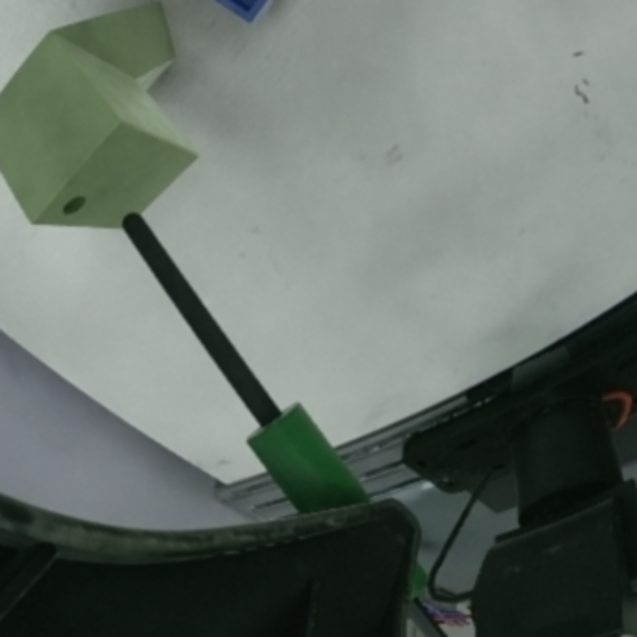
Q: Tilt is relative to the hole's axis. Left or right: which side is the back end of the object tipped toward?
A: Left

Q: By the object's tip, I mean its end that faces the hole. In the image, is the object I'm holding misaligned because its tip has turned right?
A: Yes

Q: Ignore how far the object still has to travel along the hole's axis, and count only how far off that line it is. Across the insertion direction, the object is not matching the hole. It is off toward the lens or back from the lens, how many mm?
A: Back from the lens, 4.1 mm.

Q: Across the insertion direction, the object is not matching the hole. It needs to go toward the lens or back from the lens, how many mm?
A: Toward the lens, 4.1 mm.

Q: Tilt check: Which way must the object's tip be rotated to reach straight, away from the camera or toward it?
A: The tip must be rotated 3° toward the camera.

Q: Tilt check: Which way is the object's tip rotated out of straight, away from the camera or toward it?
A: The tip is rotated 3° away from the camera.

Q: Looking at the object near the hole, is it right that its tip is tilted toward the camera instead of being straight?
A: No

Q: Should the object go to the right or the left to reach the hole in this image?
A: The left
